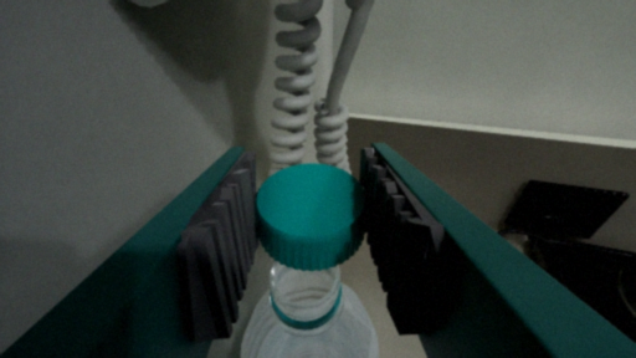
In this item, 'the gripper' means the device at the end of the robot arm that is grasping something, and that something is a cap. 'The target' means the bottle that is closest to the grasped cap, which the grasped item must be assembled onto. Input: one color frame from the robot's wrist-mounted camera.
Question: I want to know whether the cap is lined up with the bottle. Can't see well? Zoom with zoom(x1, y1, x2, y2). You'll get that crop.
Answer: zoom(220, 88, 490, 358)
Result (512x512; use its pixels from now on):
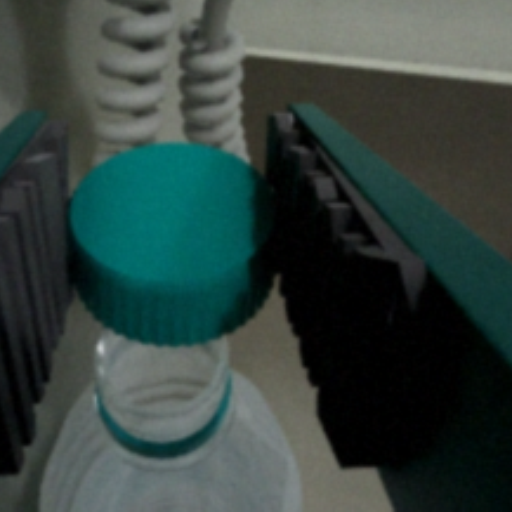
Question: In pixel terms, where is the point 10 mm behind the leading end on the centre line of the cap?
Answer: [173, 211]
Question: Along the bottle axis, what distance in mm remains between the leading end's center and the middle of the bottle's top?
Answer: 33.3 mm
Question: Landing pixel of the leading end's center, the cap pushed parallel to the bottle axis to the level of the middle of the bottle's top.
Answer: [179, 372]
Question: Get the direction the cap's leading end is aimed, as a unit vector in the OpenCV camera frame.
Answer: [0.00, 0.78, 0.62]
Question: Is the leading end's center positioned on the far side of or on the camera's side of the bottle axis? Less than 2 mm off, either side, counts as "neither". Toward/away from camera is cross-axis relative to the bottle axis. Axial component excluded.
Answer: Camera's side
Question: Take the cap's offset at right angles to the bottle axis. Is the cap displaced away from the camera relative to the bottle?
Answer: No
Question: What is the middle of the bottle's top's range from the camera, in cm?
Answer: 10.9 cm
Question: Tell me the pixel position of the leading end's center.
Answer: [174, 257]
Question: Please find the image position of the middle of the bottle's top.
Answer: [161, 349]
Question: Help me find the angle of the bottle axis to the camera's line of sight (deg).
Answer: 33
